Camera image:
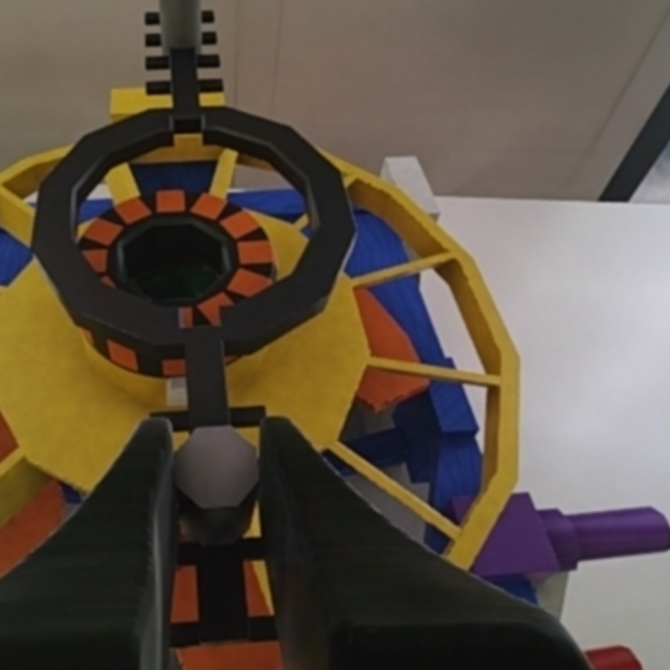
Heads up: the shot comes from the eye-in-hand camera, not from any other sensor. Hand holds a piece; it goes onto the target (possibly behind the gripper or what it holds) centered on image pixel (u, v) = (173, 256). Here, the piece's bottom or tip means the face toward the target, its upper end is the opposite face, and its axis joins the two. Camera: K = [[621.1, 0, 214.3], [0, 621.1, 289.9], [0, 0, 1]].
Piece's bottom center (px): [194, 226]
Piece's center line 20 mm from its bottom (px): [192, 174]
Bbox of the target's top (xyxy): [70, 189, 274, 338]
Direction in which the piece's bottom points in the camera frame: [-0.01, 0.58, 0.81]
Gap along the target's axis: 13.9 mm
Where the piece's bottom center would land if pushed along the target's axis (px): [195, 259]
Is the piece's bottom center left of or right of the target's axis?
Right
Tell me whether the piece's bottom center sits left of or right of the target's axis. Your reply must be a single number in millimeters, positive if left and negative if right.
-6.5
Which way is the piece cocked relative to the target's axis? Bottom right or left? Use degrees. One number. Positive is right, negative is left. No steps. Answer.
-0.1
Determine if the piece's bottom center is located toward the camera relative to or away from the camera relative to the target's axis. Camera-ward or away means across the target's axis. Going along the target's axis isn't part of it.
Toward
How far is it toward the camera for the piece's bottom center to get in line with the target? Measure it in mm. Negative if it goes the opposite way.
-1.9
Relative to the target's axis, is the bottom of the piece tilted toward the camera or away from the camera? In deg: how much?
4.6° away
